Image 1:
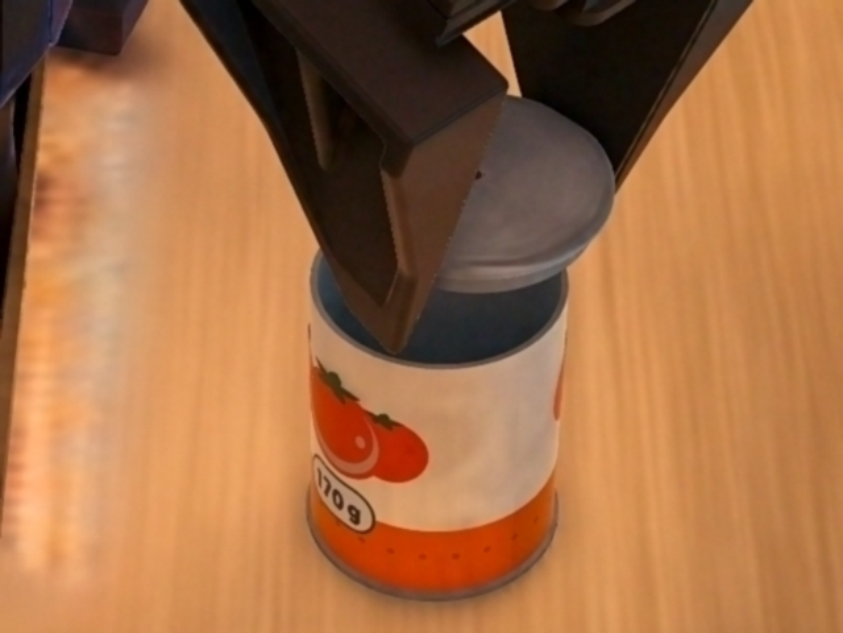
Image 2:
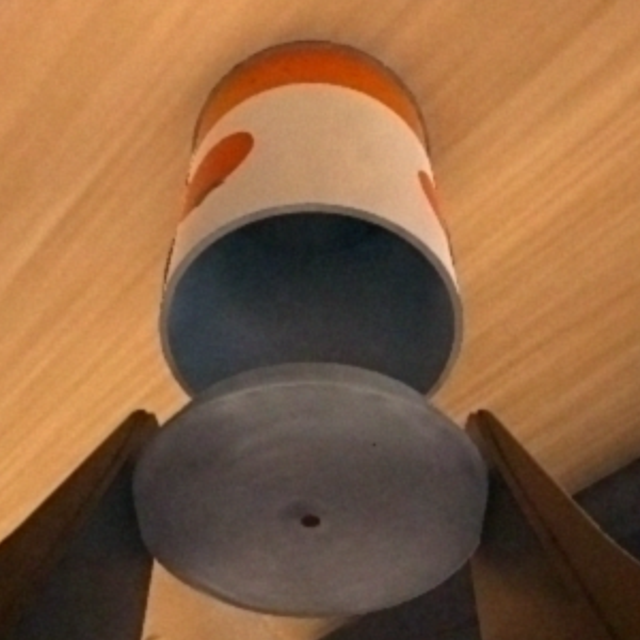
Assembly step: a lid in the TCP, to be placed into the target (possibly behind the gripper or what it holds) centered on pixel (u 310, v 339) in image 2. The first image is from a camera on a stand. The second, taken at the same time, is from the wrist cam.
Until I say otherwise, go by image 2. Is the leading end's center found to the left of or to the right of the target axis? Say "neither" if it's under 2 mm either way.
neither
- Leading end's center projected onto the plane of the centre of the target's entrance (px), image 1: (469, 302)
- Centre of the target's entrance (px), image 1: (439, 280)
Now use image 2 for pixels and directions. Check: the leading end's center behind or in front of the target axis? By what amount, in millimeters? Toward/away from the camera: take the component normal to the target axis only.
Behind, 8 mm
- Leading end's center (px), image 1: (473, 210)
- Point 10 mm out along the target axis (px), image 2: (310, 384)
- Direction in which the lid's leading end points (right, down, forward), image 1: [-0.01, 0.73, 0.68]
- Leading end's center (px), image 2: (310, 478)
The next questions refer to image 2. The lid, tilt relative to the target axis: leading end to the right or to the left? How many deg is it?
0°
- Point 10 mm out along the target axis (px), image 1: (440, 236)
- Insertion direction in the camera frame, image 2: [0.01, -0.68, 0.73]
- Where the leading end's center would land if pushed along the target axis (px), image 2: (310, 378)
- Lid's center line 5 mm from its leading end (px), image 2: (310, 507)
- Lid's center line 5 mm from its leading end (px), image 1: (474, 187)
